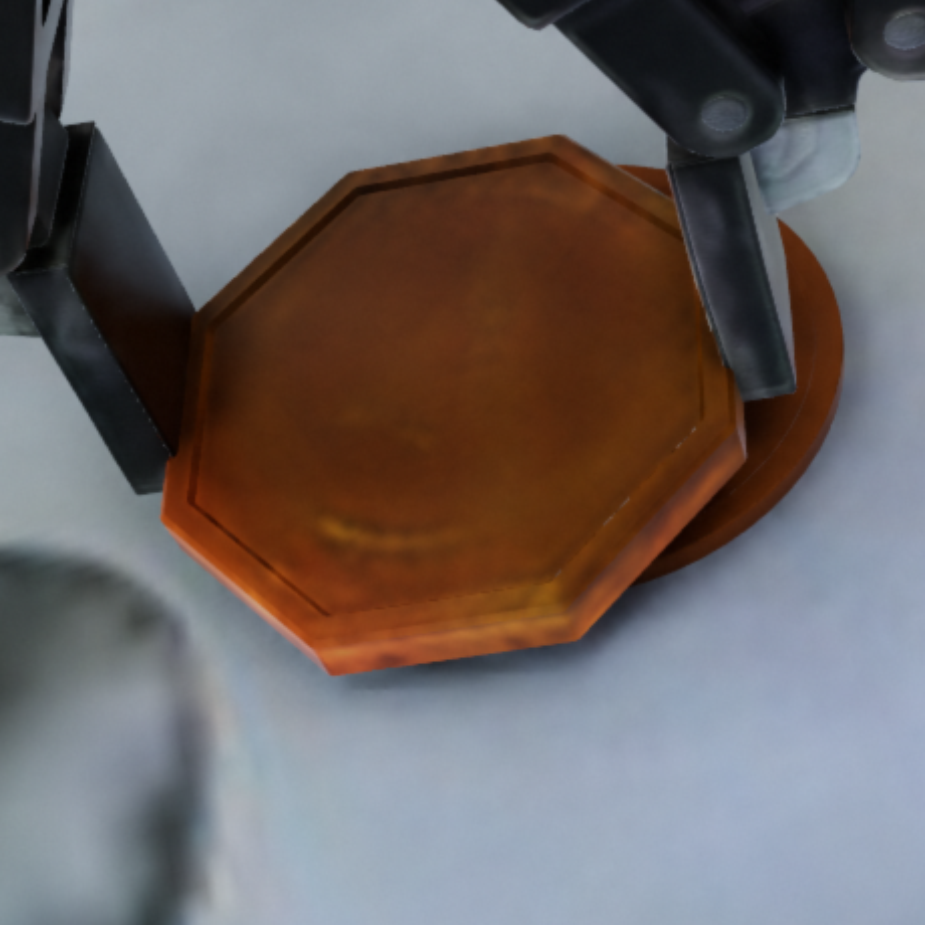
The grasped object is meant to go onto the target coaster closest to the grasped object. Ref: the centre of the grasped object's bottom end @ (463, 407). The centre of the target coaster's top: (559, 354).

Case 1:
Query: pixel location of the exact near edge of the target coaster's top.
(623, 572)

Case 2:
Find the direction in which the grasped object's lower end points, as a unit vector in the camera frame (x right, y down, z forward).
[0.20, 0.60, 0.78]

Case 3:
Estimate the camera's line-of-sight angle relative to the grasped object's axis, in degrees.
39 degrees

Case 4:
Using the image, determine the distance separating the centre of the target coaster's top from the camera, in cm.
26.6 cm

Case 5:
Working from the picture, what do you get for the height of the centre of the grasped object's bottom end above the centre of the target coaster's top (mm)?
8.3 mm

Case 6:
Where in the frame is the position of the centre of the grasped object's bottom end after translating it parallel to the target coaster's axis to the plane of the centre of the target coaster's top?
(477, 455)

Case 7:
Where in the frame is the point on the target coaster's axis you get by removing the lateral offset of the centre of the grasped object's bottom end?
(547, 306)

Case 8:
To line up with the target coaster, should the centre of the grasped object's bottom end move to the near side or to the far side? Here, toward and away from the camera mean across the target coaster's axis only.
far side

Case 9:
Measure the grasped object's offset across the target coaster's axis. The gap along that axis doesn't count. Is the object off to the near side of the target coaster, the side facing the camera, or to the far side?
near

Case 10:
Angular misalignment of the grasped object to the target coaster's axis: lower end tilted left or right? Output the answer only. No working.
right

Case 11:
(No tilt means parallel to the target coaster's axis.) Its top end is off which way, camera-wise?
Toward the camera.

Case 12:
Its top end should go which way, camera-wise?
Away from the camera.
